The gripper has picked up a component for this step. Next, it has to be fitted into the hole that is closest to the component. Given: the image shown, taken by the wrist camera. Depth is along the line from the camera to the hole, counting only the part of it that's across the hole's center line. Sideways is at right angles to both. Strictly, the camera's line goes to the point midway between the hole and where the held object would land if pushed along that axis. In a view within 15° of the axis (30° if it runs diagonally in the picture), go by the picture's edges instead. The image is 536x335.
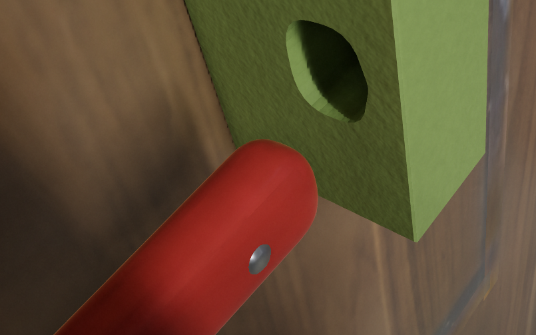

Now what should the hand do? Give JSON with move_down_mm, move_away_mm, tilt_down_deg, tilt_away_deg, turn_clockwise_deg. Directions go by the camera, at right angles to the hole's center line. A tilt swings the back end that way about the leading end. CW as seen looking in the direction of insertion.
{"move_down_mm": -7.2, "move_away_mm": 1.9, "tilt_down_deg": -1, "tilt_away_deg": 1, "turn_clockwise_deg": 0}
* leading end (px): (297, 165)
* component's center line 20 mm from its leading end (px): (205, 262)
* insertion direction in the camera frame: [0.64, -0.60, 0.49]
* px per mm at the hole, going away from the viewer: 3.6
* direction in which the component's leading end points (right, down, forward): [0.62, -0.61, 0.50]
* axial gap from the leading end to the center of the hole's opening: 16.7 mm
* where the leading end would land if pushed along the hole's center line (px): (361, 100)
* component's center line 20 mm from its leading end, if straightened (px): (203, 260)
